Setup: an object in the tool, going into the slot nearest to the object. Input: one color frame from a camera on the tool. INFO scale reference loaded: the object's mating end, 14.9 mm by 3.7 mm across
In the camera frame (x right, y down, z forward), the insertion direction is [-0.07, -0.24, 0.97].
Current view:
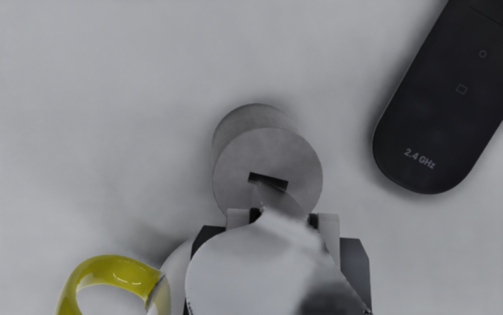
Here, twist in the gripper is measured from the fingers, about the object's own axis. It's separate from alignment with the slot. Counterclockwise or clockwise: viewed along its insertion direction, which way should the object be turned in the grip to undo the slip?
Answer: It should be turned counterclockwise in the grip.
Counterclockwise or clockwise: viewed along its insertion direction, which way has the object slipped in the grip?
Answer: It has slipped clockwise in the grip.
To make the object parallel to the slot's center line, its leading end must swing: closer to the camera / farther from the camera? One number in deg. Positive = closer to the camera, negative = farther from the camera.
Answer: 14
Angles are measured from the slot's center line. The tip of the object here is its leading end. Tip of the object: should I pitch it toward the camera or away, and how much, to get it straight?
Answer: Toward, 14°
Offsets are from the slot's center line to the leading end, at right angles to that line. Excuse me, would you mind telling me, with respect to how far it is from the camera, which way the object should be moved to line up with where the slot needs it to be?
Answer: Nearer the camera
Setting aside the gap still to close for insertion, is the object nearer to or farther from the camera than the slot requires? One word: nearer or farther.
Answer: farther
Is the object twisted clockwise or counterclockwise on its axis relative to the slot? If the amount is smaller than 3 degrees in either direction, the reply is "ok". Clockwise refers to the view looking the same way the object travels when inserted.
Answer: Clockwise
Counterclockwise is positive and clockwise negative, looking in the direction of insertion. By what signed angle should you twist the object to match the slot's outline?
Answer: +10°
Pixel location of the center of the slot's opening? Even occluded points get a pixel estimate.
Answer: [268, 181]
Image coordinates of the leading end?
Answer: [271, 189]
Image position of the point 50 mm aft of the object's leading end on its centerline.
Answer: [275, 200]
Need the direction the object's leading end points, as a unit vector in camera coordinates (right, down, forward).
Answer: [0.01, -0.01, 1.00]
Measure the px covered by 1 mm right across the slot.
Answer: 2.6
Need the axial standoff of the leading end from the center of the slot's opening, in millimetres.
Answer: 1.3 mm
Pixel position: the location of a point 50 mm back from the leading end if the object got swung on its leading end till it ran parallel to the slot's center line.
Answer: [287, 237]
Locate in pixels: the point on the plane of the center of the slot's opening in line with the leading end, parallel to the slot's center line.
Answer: [270, 188]
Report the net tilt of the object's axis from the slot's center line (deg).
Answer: 14 degrees
